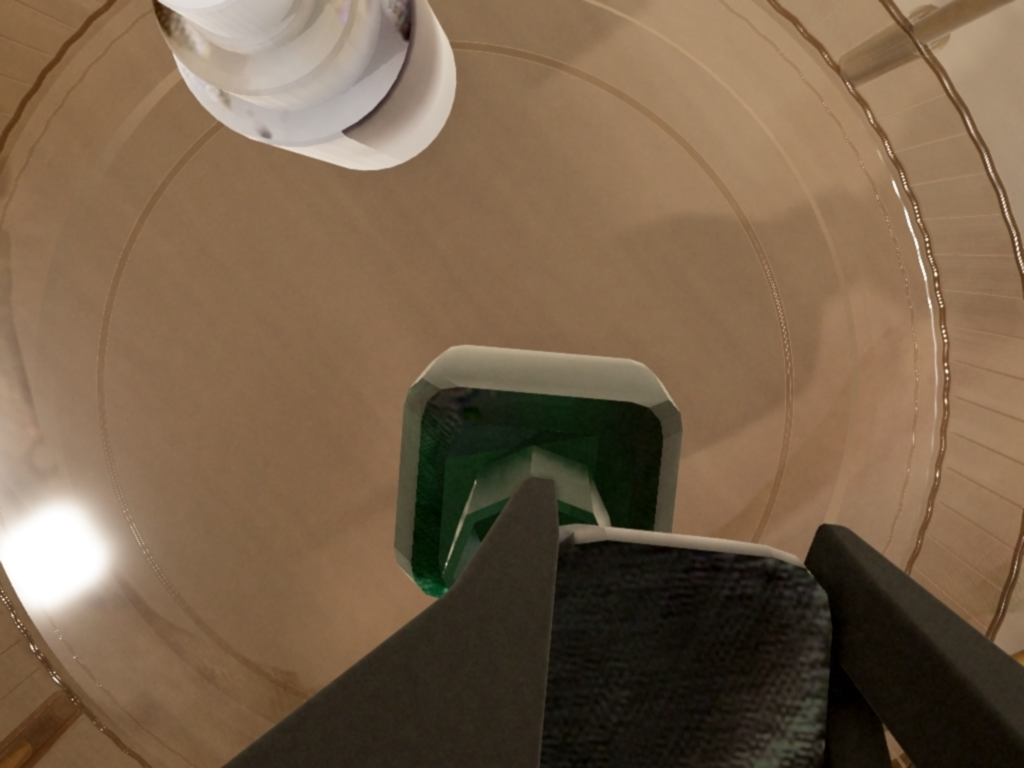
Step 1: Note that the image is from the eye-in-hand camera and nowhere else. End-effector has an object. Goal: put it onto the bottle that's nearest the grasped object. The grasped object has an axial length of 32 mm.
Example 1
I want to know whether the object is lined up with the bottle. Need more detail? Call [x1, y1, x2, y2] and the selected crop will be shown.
[280, 198, 850, 768]
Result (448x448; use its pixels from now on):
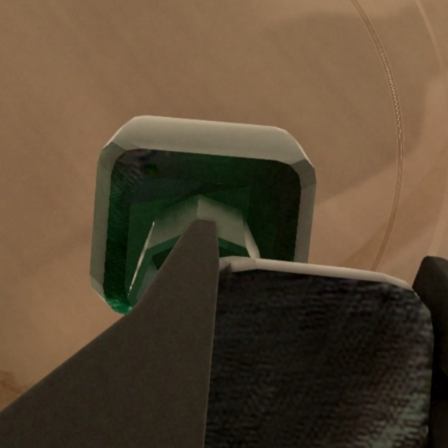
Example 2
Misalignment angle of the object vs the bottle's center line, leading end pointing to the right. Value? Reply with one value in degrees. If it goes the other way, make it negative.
-4
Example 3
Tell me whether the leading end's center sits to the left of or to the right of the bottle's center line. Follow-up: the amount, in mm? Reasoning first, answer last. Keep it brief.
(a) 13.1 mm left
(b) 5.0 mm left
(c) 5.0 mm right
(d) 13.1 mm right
Leading end at (282, 353), bottle at (197, 296)
Gap along the axis ≈ 11.8 mm
Pushed straight on, it lands at (276, 327)
Its miss has a component of 76.7 px to the right
Scale that way ≈ 5.84 px/mm
Offset = 76.7 / 5.84 = 13.1 mm
Answer: d
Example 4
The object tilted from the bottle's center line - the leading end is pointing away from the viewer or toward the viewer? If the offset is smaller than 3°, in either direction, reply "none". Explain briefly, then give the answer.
Leading end at (282, 353)
30 mm back along its center line: (311, 381)
If it were straight, that would be at (301, 446)
The difference has a component of 60.3 px toward the viewer
At about 7.69 px/mm, that's 60.3 / 7.69 = 7.8 mm
Its rear end leans asin(7.8 / 30) = 15° that way, so its leading end points away from the viewer
Answer: Away
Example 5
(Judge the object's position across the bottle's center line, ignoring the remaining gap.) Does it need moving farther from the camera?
No.
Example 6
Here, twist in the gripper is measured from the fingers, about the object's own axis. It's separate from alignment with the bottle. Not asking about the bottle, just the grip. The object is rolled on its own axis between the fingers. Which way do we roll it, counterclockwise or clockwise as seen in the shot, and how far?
Clockwise, 3°
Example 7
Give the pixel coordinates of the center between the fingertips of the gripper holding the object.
(309, 272)
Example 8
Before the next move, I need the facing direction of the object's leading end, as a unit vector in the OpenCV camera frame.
[0.00, 0.13, 0.99]
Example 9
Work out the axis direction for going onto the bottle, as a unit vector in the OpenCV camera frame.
[0.04, -0.14, 0.99]
